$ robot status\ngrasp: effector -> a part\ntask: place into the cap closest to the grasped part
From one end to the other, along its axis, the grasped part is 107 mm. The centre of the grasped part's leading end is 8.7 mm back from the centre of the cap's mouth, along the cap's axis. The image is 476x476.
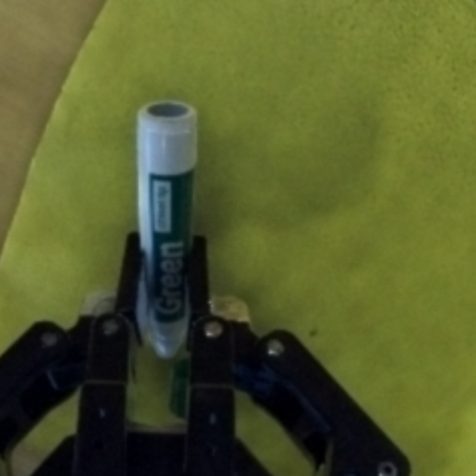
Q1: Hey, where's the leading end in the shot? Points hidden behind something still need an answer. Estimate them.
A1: (166, 351)
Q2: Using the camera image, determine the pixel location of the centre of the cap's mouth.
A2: (189, 369)
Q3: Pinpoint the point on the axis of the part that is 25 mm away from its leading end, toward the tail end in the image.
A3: (166, 311)
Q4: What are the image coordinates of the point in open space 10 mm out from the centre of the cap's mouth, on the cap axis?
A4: (190, 351)
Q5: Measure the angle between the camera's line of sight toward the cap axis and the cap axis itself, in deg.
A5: 50
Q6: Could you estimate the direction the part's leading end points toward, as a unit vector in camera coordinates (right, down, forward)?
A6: [-0.04, 0.85, 0.53]
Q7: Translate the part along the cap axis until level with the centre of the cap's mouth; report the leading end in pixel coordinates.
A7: (166, 366)
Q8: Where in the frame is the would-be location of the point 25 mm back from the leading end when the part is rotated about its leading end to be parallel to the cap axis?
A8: (166, 302)
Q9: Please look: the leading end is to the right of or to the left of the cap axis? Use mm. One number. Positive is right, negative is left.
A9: -10.2
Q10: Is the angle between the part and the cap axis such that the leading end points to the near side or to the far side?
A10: Far side
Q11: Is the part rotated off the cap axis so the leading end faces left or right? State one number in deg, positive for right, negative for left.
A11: 0
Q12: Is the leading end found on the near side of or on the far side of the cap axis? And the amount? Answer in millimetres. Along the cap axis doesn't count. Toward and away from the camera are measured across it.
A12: 1.6 mm to the far side
